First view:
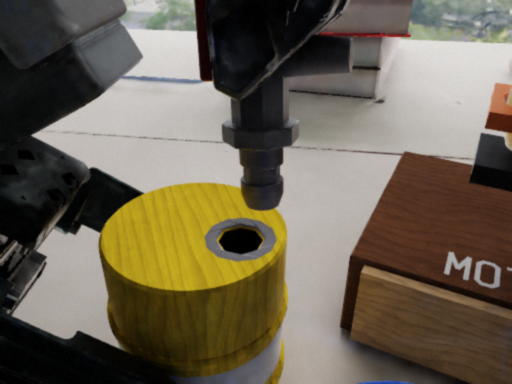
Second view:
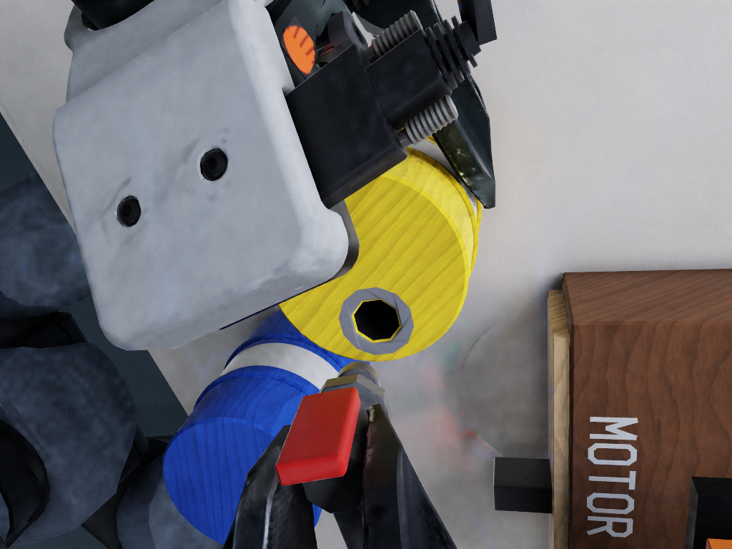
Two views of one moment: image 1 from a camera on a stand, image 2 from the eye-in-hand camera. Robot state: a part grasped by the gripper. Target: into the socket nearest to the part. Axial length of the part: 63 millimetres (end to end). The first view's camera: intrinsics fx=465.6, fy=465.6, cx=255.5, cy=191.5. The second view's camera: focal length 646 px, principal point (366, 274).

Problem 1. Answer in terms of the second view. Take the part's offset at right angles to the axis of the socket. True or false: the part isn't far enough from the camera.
False

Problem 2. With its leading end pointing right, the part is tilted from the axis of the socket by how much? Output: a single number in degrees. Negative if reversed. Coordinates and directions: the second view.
-3.9

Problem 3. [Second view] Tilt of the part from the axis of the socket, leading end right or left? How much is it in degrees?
3.9° left

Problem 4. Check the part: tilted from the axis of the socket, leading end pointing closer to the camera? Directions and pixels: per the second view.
no

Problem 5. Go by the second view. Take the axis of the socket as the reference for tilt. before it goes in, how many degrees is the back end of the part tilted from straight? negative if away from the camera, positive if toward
+8.3°

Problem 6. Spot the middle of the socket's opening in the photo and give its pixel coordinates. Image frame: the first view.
(240, 238)

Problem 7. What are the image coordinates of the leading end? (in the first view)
(262, 204)

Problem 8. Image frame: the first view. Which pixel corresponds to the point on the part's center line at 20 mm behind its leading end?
(260, 136)

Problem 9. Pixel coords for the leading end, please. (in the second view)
(359, 376)

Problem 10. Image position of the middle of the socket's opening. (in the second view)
(376, 321)

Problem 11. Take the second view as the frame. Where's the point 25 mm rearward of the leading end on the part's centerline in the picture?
(349, 422)

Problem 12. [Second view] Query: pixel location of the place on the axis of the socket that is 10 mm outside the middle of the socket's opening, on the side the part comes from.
(369, 338)

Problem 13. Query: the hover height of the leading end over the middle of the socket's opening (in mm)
16.7

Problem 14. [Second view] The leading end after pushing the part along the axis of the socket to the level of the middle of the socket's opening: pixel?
(371, 347)

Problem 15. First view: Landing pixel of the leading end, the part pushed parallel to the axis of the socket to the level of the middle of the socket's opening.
(261, 250)

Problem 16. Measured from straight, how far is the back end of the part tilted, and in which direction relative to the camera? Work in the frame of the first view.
8.9°, away from the camera

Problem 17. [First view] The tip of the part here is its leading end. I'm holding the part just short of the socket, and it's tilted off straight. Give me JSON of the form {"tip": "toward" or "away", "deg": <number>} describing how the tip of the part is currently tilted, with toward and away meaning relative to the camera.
{"tip": "toward", "deg": 8.9}
